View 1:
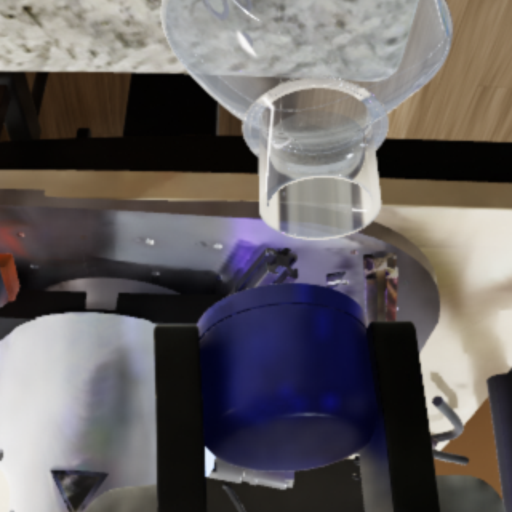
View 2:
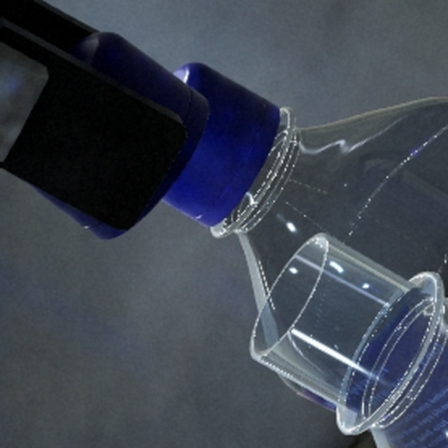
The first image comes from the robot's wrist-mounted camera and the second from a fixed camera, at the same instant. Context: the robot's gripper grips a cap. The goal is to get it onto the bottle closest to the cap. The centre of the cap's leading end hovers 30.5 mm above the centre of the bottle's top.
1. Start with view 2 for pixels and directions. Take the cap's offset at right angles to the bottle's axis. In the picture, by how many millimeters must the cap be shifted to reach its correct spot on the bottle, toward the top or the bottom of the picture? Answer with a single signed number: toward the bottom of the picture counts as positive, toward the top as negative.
+7.4 mm
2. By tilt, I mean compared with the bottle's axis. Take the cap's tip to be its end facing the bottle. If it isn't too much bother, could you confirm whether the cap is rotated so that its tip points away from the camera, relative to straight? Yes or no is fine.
Yes
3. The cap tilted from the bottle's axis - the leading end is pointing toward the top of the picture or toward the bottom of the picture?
down
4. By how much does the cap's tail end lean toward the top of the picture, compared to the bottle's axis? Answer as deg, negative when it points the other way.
6
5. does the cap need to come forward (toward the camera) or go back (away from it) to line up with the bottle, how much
forward, 8.0 mm
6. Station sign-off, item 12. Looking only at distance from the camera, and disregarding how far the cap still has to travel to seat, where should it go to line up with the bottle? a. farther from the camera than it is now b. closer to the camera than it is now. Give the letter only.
b
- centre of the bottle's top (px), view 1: (320, 207)
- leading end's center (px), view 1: (281, 330)
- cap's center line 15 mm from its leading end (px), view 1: (288, 406)
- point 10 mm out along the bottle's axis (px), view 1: (322, 249)
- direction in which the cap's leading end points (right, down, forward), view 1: [-0.08, -0.76, 0.64]
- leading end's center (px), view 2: (153, 168)
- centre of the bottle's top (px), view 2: (289, 296)
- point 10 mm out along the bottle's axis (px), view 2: (241, 268)
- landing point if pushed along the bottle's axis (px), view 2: (299, 253)
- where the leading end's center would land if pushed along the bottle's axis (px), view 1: (278, 189)
